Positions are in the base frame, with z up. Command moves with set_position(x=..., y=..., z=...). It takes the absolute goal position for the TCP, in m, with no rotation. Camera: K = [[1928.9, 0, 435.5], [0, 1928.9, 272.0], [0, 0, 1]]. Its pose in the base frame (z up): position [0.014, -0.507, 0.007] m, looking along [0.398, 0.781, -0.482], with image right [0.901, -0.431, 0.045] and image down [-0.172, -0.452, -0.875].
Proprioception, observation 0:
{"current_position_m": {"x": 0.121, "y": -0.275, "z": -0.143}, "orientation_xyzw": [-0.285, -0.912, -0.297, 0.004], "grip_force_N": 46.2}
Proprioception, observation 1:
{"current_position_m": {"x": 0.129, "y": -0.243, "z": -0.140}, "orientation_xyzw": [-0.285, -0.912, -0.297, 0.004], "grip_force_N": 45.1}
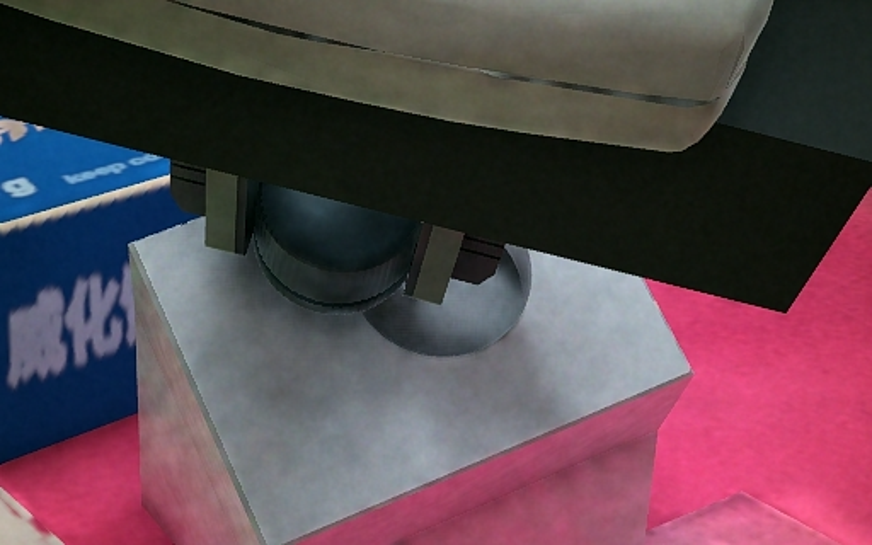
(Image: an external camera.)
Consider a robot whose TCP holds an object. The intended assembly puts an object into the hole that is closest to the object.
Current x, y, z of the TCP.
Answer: {"x": 0.129, "y": -0.243, "z": -0.140}
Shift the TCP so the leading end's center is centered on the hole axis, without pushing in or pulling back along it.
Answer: set_position(x=0.145, y=-0.252, z=-0.142)
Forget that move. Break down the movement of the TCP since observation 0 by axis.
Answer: {"x": 0.008, "y": 0.032, "z": 0.003}
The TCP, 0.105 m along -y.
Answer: set_position(x=0.129, y=-0.348, z=-0.140)
